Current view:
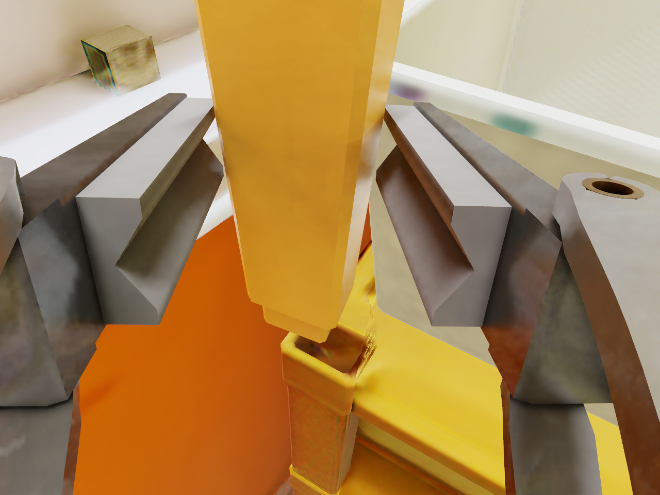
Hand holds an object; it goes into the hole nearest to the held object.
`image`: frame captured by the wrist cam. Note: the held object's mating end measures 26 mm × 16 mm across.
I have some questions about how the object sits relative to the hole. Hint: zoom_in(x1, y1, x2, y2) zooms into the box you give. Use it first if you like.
zoom_in(190, 40, 600, 450)
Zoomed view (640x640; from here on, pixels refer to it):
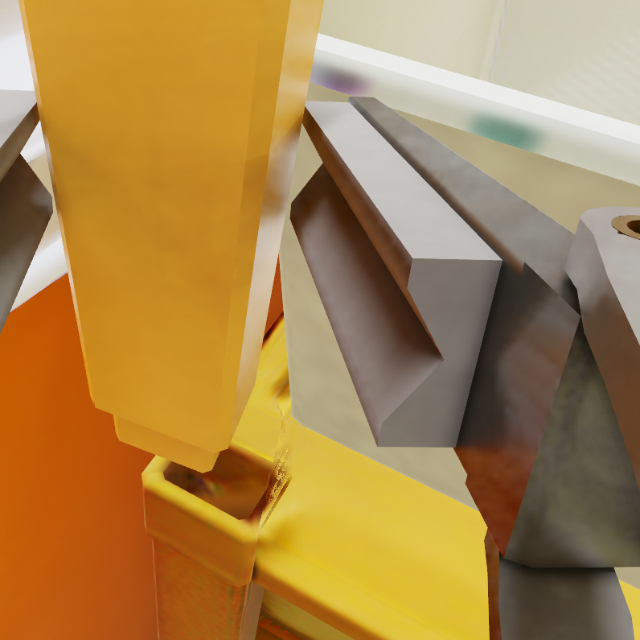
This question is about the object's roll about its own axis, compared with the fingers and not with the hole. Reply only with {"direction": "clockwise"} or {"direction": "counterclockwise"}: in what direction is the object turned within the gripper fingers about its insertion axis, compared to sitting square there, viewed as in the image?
{"direction": "clockwise"}
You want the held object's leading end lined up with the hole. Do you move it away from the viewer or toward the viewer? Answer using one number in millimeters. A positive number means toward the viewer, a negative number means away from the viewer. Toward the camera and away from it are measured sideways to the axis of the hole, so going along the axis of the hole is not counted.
-0.6
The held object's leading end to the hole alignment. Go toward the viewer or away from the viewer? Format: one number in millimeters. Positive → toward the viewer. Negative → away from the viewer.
-0.6
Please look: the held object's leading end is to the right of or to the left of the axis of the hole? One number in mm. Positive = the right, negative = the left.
-12.0
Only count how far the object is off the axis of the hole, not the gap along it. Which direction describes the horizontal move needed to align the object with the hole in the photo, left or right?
Right
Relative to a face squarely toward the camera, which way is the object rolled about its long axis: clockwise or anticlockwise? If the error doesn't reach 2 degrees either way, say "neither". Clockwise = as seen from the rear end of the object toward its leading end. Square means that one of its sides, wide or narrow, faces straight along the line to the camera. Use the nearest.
clockwise
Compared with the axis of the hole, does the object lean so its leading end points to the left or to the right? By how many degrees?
left, 1 degree
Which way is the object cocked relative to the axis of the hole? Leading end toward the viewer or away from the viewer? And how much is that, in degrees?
away, 8 degrees
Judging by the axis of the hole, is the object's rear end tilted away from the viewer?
no
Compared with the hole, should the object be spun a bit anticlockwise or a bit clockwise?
clockwise
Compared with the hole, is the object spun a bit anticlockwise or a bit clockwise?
anticlockwise
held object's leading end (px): [173, 429]
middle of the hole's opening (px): [217, 476]
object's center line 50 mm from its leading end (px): [173, 312]
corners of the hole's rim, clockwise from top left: [191, 432], [275, 475], [245, 524], [158, 476]
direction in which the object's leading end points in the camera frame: [-0.05, 0.58, 0.81]
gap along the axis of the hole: 21.9 mm
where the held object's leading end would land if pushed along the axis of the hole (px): [173, 476]
